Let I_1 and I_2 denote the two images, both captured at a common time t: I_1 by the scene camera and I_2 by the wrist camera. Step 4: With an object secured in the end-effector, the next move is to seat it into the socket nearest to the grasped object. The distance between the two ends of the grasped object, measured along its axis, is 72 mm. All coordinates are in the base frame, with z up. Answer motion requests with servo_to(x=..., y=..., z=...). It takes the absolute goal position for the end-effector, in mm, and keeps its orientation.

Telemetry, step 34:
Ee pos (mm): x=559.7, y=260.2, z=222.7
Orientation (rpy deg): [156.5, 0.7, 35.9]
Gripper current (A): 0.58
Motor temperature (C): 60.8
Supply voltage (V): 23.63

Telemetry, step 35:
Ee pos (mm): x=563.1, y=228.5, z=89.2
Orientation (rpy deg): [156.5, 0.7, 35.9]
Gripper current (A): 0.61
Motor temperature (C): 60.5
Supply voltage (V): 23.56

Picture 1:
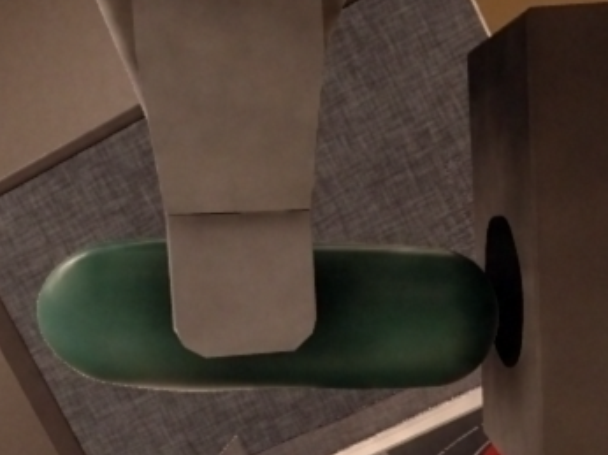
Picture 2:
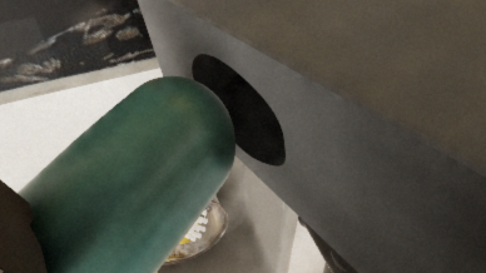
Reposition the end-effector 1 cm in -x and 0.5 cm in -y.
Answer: servo_to(x=553.1, y=223.5, z=89.2)
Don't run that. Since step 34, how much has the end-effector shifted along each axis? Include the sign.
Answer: x=3.4, y=-31.7, z=-133.5
